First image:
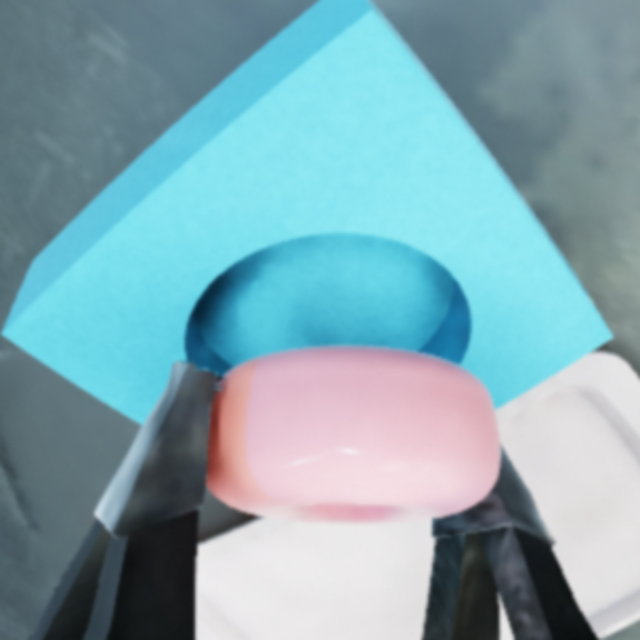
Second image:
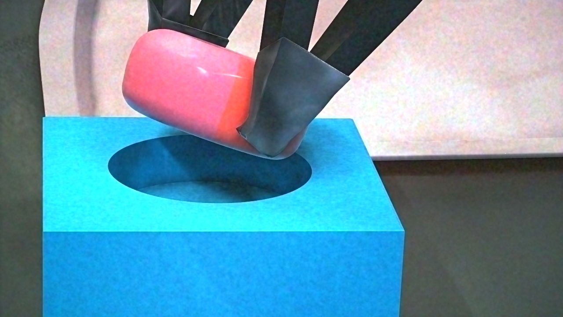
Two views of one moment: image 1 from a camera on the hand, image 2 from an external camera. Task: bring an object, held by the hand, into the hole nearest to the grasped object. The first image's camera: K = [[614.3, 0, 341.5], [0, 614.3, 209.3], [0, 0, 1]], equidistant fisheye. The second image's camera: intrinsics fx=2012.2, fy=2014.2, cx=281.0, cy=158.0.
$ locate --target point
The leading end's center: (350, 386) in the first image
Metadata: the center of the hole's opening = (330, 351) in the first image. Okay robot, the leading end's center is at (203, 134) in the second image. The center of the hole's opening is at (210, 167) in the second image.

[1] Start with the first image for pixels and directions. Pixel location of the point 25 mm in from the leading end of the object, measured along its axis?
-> (348, 506)
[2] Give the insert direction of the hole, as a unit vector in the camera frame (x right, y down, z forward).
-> [-0.11, -0.55, 0.83]
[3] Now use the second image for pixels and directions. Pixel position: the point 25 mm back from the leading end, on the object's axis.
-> (231, 57)
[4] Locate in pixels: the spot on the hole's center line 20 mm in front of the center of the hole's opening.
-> (212, 104)
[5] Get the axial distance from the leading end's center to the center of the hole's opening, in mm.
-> 10 mm
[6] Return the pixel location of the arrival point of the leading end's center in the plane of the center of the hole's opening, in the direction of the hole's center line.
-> (202, 164)
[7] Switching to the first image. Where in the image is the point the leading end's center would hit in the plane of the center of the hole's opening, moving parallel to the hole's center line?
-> (344, 352)
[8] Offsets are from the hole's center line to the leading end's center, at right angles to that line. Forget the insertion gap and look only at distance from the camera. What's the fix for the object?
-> Move it toward the camera.
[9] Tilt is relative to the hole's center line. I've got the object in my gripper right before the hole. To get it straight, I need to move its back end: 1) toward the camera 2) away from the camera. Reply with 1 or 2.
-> 1
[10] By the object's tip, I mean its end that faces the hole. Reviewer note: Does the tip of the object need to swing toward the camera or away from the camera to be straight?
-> The tip needs to swing 21° away from the camera.
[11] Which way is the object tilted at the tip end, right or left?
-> Right
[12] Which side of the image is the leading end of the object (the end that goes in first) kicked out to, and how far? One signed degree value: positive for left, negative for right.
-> -9°
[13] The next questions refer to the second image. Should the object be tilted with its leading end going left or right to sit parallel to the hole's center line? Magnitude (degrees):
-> right, 18 degrees
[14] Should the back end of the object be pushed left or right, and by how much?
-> Left, 18°
